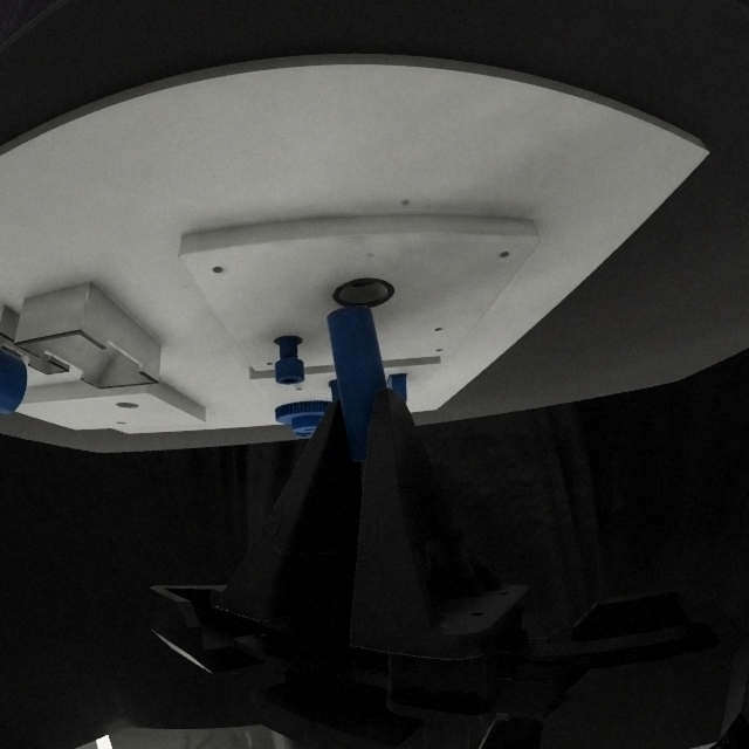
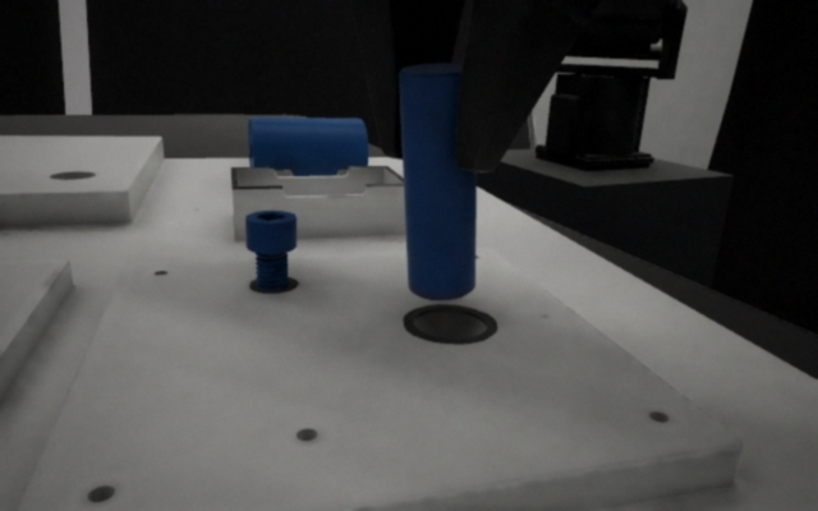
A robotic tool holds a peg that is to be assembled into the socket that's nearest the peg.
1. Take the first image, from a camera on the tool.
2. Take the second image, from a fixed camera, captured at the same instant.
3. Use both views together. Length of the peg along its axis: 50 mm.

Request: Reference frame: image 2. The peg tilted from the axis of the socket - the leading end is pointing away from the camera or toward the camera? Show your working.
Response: Leading end at (441, 285)
30 mm back along its center line: (439, 162)
If it were straight, that would be at (449, 159)
The difference has a component of 2.5 px toward the camera
At about 0.76 px/mm, that's 2.5 / 0.76 = 3.3 mm
Its tail end leans asin(3.3 / 30) = 6° that way, so its leading end points away from the camera
So: Away

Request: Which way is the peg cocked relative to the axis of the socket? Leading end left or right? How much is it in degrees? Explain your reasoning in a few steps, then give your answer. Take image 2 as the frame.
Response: Leading end at (441, 285)
30 mm back along its center line: (439, 162)
If it were straight, that would be at (449, 159)
The difference has a component of 10.0 px left
At about 4.56 px/mm, that's 10.0 / 4.56 = 2.2 mm
Its tail end leans asin(2.2 / 30) = 4° that way, so its leading end points right
So: 4 degrees right

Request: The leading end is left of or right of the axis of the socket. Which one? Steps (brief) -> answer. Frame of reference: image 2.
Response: Leading end at (441, 285), socket at (450, 322)
Gap along the axis ≈ 7.1 mm
Pushed straight in, it lands at (440, 313)
Its miss has a component of 10.7 px left
Scale that way ≈ 4.24 px/mm
Offset = 10.7 / 4.24 = 2.5 mm
So: Left

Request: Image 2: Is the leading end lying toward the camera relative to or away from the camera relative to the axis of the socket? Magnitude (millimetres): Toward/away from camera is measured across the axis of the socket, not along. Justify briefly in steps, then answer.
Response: Image 2: leading end at (441, 285), socket at (450, 322)
Image 1: leading end at (349, 313), socket at (363, 294)
Let g be the gap along the axis, d the offset away from image 2's camera, and s the offset to the right in image 2
s ≈ -2.5 mm
In image 2 it looks 8.6 mm out along the axis: 0.91 g + 0.41 d = 8.6
In image 1 it looks -5.8 mm across the axis (right is positive): -0.89 d + 0.45 s = -5.8
Solving: g = 7.1 mm, d = 5.3 mm
So: 5.3 mm away
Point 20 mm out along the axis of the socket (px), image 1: (369, 346)
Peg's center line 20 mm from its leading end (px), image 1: (358, 369)
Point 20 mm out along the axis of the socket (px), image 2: (455, 240)
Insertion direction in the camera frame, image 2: [-0.04, 0.95, 0.31]
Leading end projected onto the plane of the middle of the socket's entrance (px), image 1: (347, 296)

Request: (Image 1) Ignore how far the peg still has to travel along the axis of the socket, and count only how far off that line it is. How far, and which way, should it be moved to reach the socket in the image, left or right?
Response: 5.8 mm right
